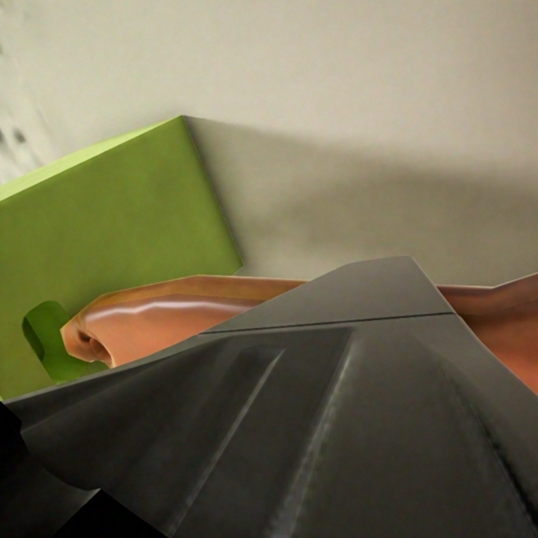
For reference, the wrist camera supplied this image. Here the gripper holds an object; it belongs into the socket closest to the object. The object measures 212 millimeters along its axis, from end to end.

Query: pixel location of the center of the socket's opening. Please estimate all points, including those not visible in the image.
[57, 343]
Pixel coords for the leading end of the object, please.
[68, 331]
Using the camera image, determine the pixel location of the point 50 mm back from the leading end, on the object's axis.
[199, 340]
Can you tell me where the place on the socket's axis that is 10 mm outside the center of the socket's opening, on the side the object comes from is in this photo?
[78, 345]
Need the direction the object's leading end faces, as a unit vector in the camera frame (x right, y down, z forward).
[-0.79, 0.03, 0.61]
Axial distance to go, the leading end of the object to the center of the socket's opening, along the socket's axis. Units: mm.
0.4 mm
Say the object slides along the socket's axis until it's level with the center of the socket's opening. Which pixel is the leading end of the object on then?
[67, 331]
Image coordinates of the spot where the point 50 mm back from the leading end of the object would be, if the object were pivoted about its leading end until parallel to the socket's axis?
[197, 340]
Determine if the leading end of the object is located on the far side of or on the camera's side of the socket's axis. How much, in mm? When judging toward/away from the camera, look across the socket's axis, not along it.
Far side, 2.5 mm
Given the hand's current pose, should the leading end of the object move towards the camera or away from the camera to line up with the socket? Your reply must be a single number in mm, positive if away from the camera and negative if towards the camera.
-2.5
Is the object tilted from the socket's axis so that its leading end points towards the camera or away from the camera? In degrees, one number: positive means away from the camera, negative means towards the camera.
-0.7
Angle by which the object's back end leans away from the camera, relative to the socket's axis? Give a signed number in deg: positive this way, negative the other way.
+0.7
